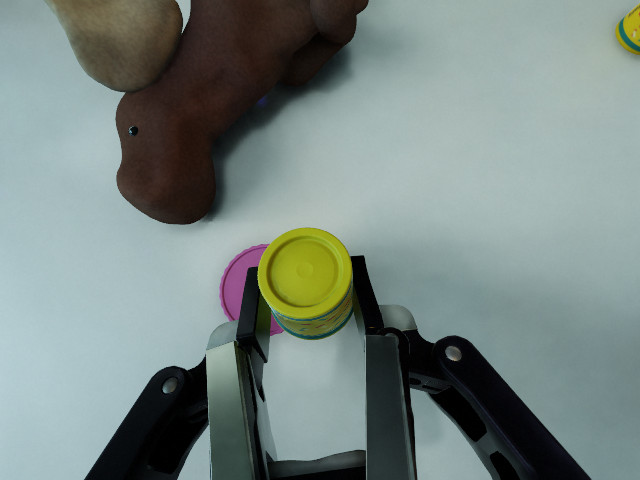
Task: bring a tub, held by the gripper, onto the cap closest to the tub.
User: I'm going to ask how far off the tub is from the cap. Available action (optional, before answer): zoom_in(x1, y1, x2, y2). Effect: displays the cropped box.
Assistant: zoom_in(140, 130, 430, 420)
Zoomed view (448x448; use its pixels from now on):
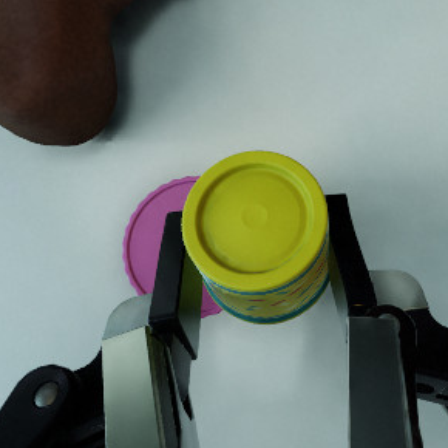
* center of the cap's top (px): (195, 245)
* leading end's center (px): (267, 255)
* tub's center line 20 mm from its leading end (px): (263, 241)
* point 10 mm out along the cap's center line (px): (191, 245)

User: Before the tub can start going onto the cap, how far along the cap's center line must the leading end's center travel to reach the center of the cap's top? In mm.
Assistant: Unclear when looking along the axis: about 6 to 23 mm. A side view would settle it.
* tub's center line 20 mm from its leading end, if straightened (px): (270, 256)
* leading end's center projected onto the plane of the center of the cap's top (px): (266, 254)
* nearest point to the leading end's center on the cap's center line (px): (191, 245)

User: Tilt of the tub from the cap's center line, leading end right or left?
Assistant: right

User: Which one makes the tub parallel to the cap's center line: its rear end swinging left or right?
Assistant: right

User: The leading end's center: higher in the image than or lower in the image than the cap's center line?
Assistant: lower

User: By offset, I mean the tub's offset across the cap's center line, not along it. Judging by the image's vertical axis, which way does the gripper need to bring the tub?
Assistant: Up

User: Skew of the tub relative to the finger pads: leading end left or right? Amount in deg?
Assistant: 0.1 degrees right

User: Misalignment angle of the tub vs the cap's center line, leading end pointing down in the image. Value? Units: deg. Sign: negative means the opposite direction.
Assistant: +13.8

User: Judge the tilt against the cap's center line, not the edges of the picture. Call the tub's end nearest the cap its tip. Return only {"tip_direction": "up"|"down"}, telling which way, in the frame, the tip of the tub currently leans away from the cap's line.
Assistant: {"tip_direction": "down"}
